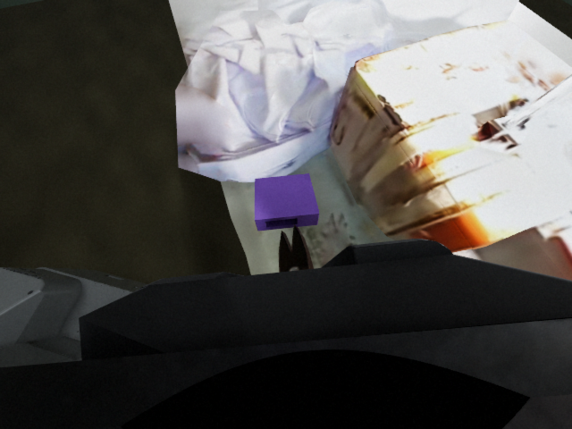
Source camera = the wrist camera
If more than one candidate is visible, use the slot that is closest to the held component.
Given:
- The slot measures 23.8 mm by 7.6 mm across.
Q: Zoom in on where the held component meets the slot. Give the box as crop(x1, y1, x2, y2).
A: crop(240, 190, 340, 290)
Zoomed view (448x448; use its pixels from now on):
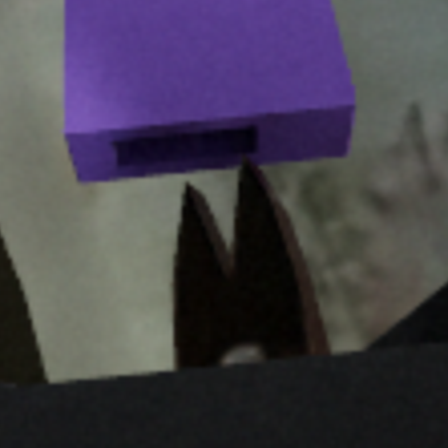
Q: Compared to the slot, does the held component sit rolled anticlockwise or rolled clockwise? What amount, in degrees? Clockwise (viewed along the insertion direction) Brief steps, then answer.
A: Across its leading end, its midline runs from (193, 186) to (253, 159)
Matched to the slot, that would run from (187, 177) to (258, 169)
So it's rolled about 30° anticlockwise
Answer: anticlockwise, 30°
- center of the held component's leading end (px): (223, 173)
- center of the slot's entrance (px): (185, 146)
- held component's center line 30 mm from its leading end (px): (246, 346)
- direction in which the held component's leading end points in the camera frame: [-0.10, -0.78, 0.62]
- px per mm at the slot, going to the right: 6.1
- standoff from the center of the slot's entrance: 3.7 mm
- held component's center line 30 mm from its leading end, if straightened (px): (245, 347)
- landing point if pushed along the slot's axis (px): (220, 154)
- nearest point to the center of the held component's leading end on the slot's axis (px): (187, 165)
